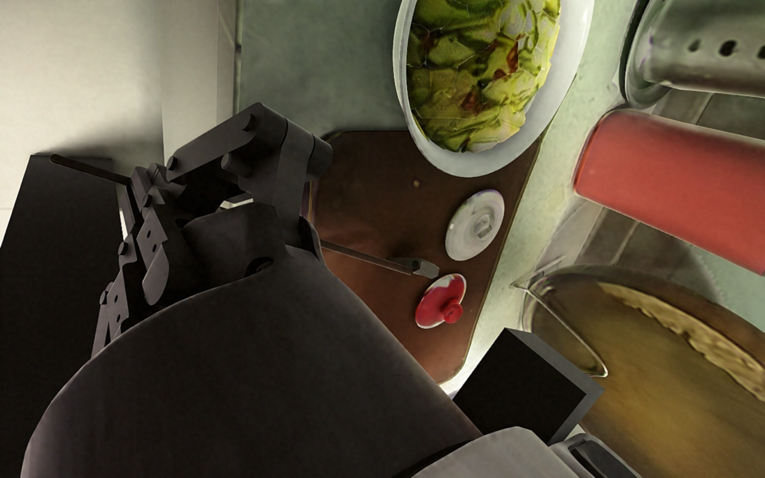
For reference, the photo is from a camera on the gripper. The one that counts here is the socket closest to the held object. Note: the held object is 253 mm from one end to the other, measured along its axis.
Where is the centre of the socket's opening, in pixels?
(415, 264)
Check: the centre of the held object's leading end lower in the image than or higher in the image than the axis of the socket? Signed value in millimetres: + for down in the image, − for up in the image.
+8
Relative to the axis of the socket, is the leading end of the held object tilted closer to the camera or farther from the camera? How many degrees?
farther, 2.8°
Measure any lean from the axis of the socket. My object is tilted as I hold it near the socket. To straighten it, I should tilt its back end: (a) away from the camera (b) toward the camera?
a
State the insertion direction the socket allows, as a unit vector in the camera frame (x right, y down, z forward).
[0.64, 0.28, 0.71]
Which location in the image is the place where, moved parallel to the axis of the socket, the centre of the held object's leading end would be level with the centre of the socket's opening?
(412, 272)
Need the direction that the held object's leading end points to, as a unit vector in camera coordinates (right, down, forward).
[0.62, 0.24, 0.75]
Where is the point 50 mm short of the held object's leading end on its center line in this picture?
(376, 260)
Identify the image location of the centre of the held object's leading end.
(411, 272)
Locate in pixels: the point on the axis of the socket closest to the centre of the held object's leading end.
(414, 263)
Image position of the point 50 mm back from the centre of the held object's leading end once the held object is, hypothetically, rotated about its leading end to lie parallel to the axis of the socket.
(375, 258)
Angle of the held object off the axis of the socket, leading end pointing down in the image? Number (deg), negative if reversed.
-1.7
